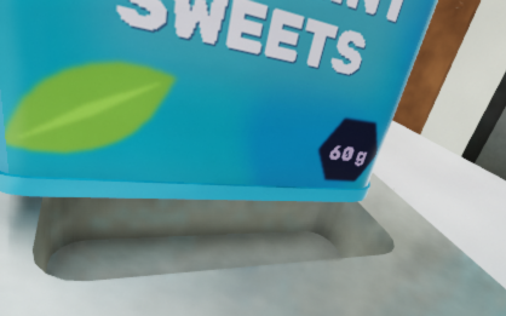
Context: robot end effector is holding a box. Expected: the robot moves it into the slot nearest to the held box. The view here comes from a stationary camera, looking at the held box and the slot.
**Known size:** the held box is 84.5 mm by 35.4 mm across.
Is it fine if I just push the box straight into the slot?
Not yet. Shift the box 11.1 mm right. Then push it straight in.
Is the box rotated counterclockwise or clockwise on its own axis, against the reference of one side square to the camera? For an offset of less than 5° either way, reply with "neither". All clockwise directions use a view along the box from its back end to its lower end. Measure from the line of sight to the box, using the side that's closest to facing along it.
Counterclockwise
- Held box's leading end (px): x=208, y=163
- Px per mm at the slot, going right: 3.7
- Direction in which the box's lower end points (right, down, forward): [-0.27, 0.86, 0.43]
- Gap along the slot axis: 12.5 mm
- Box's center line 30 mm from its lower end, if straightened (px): x=230, y=40
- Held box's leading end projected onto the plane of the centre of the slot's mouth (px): x=200, y=205
